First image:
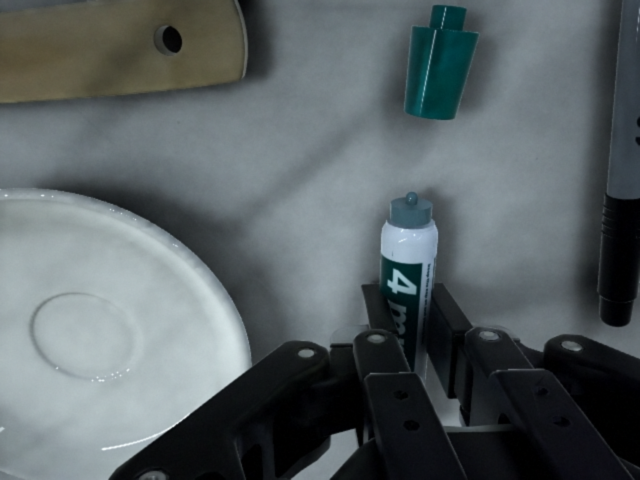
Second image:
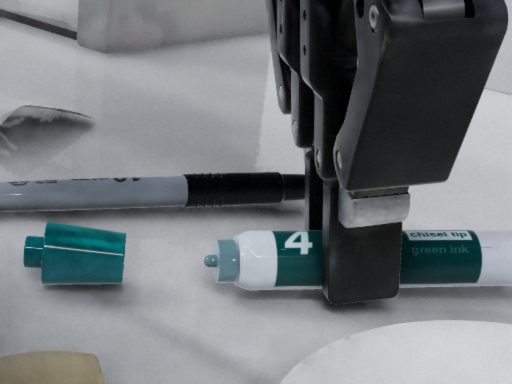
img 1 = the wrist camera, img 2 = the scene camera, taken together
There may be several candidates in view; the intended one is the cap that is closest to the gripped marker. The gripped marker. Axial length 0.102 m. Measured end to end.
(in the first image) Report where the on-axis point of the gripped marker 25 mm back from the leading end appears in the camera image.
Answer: (407, 266)
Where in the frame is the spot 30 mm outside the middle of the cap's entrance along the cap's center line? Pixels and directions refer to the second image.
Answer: (227, 265)
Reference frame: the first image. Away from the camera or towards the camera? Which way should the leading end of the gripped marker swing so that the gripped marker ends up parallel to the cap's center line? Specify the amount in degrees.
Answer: 0.7° towards
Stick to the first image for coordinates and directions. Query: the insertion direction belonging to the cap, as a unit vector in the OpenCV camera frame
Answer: [0.10, -0.90, -0.42]
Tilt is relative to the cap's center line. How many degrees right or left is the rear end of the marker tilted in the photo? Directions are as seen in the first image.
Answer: 6.5° right.
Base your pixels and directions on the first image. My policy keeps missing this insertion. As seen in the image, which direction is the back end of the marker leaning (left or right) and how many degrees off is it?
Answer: Right, 6.5 degrees
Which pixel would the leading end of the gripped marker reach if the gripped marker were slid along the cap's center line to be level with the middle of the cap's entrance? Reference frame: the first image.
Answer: (426, 115)
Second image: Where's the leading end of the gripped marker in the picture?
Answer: (203, 261)
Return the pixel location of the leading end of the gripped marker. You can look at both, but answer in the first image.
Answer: (412, 191)
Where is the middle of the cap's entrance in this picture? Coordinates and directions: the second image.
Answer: (124, 258)
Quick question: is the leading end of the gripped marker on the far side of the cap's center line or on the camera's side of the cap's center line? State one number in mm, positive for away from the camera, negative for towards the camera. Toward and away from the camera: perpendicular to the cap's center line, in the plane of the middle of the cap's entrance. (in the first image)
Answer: -2
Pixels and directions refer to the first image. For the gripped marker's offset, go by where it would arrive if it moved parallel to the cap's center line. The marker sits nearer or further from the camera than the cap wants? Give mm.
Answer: Nearer, 2 mm.
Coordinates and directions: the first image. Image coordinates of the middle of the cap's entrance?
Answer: (429, 114)
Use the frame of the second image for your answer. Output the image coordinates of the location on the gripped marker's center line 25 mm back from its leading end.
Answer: (287, 260)
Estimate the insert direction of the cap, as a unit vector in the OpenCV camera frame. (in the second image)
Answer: [-0.99, -0.08, -0.12]
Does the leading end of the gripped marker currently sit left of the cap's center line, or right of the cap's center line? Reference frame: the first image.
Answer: Left
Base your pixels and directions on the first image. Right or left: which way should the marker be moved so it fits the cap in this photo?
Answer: right
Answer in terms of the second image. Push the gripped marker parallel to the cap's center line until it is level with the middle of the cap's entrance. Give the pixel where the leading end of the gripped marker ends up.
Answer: (124, 255)
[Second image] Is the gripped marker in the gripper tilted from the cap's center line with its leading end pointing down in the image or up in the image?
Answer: Down
